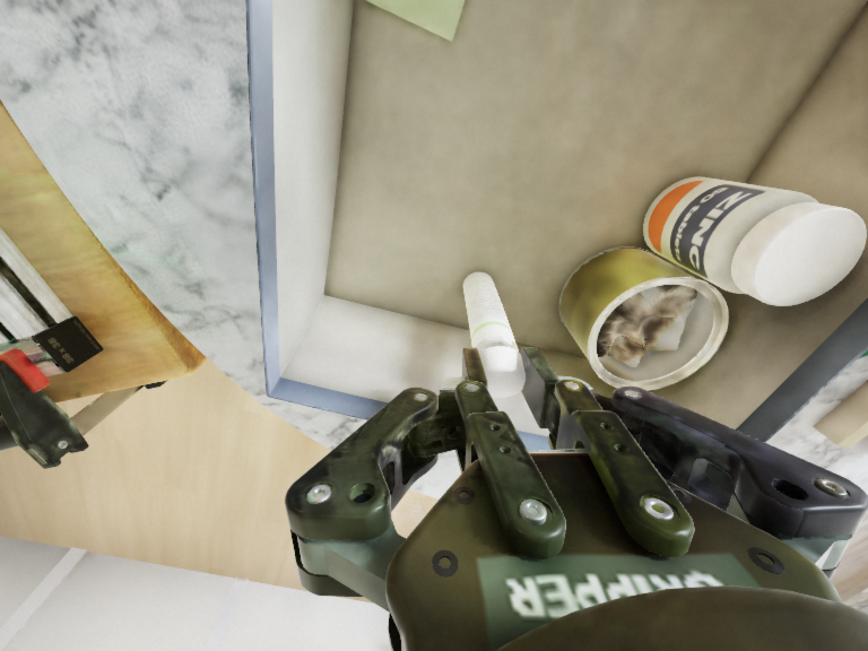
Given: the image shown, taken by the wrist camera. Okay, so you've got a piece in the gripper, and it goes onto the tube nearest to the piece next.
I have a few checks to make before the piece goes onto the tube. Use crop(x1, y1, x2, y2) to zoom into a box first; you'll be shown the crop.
crop(430, 280, 550, 400)
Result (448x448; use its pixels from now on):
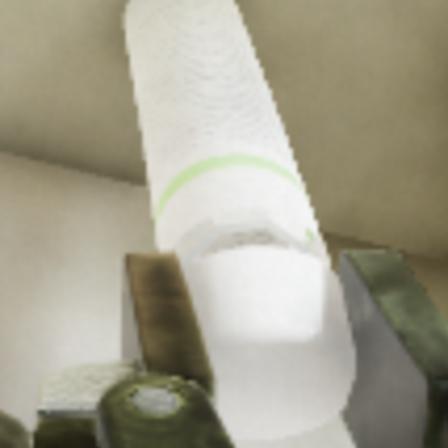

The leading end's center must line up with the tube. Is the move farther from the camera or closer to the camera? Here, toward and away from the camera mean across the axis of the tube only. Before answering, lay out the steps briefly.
Leading end at (251,305), tube at (246,277)
Gap along the axis ≈ 10.6 mm
Pushed straight on, it lands at (239,261)
Its miss has a component of 16.5 px closer to the camera
Scale that way ≈ 5.86 px/mm
Offset = 16.5 / 5.86 = 2.8 mm
Answer: farther

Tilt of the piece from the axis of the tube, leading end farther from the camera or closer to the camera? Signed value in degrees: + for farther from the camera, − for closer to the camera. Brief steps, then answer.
If it were straight, the piece would be seen about 36° from end-on
It's seen about 51° from end-on
Its back end leans 51 - 36 = 15° farther from the camera, so its leading end points closer to the camera
Answer: -15
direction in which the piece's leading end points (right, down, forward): [0.01, -0.70, 0.72]
